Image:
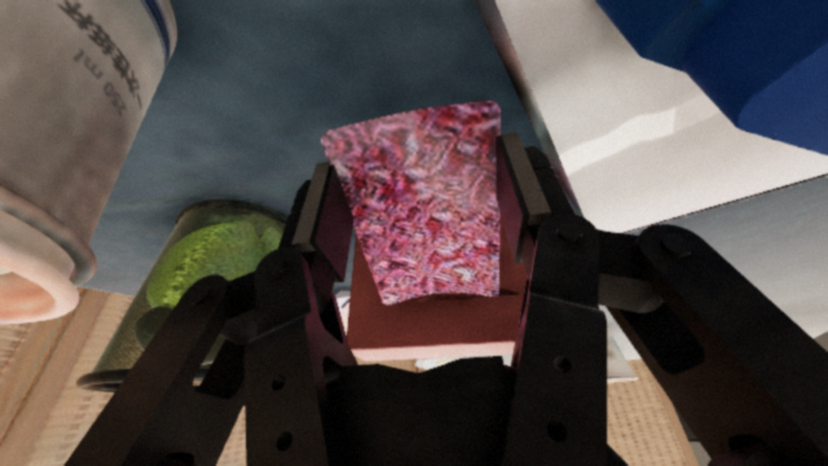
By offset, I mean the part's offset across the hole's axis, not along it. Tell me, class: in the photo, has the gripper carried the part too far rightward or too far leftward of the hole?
It has carried it too far leftward.
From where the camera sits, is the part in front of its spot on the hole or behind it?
in front
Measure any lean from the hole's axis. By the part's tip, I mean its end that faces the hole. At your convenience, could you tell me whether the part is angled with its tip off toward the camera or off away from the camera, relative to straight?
Toward
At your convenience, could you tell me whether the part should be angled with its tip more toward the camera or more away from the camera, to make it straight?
Away
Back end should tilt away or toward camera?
toward
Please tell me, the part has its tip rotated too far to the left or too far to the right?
Too far to the right.
